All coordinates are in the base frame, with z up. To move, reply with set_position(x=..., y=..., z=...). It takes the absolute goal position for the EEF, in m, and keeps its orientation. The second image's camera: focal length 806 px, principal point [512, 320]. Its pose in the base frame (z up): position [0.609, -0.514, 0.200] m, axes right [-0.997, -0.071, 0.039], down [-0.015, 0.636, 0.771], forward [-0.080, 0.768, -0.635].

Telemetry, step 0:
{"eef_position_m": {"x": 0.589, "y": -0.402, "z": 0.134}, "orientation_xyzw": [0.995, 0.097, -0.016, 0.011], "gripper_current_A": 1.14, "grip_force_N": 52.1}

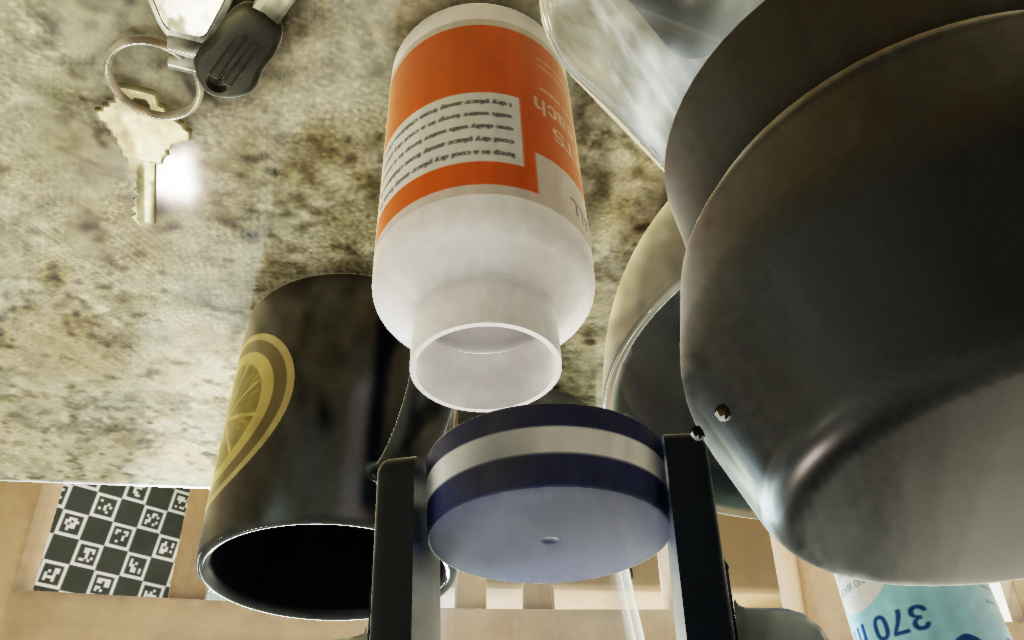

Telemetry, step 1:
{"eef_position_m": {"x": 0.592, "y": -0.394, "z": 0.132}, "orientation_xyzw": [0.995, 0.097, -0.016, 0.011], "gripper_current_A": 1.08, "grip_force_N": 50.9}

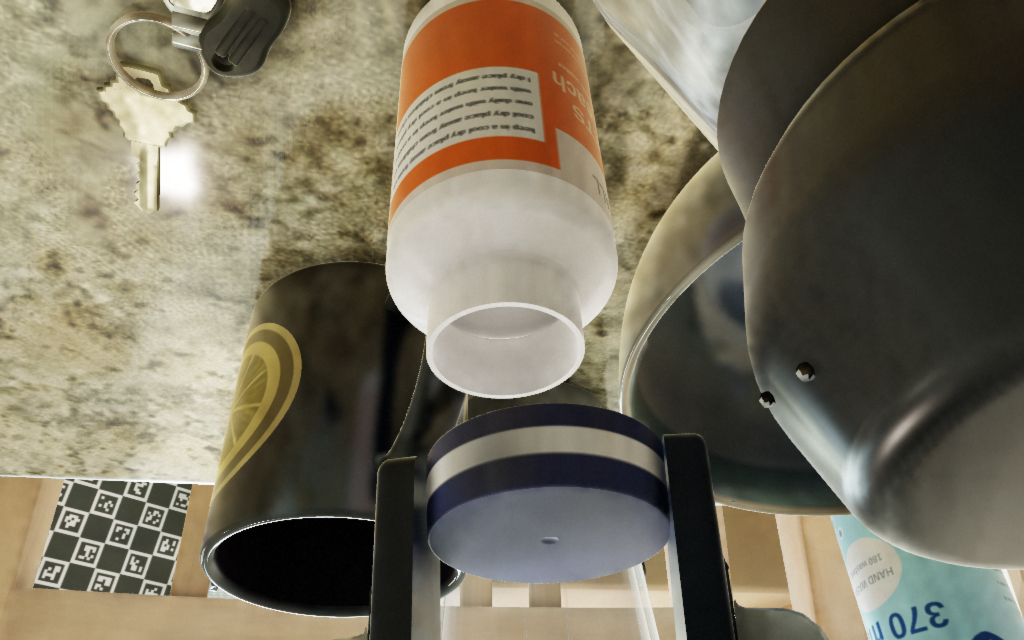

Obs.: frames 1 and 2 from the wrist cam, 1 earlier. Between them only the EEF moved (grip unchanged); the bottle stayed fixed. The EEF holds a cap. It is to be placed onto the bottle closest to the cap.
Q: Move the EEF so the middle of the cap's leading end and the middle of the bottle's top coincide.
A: set_position(x=0.597, y=-0.386, z=0.103)
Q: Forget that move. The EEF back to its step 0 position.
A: set_position(x=0.589, y=-0.402, z=0.134)
